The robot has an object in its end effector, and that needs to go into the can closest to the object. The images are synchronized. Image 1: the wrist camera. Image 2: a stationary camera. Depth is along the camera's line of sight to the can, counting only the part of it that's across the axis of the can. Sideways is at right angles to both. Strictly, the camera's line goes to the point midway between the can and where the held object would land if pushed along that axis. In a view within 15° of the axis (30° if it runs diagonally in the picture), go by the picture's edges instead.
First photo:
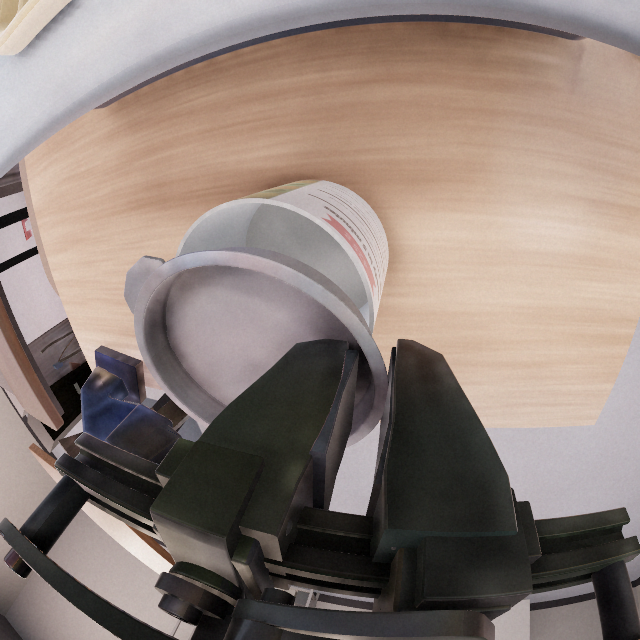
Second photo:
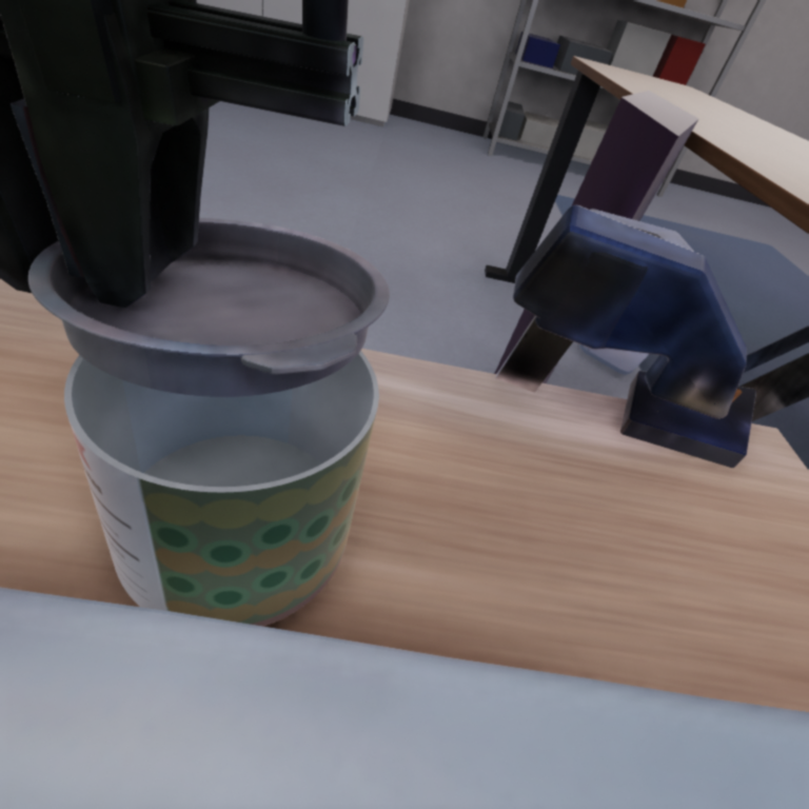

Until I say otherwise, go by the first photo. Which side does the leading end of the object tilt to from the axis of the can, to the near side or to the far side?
Near side
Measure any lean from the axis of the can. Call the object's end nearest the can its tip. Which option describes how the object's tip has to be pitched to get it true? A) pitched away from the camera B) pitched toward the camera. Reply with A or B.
A
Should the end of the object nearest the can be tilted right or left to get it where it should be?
right
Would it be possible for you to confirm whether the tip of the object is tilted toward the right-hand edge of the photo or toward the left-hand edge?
It is tilted toward the left-hand edge.
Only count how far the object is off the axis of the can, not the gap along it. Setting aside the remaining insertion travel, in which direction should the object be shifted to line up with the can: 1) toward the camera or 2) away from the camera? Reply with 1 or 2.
1
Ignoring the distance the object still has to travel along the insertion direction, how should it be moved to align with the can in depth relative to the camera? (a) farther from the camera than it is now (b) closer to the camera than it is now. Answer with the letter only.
b
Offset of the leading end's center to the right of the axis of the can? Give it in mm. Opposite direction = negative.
+7.2
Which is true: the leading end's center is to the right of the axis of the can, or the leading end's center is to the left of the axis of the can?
Right
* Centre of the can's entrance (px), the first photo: (261, 310)
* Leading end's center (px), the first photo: (262, 352)
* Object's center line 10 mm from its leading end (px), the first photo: (248, 378)
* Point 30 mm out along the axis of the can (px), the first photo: (204, 375)
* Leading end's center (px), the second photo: (228, 316)
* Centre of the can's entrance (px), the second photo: (235, 376)
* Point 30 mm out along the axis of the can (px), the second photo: (233, 246)
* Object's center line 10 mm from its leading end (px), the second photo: (226, 271)
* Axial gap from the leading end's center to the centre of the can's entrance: 10.3 mm
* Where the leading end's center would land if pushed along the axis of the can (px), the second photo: (229, 355)
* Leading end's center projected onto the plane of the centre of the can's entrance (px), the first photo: (276, 332)
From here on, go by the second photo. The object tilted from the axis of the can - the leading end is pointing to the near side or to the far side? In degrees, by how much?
Near side, 6°
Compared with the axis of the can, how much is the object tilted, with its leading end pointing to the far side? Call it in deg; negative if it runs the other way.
-6
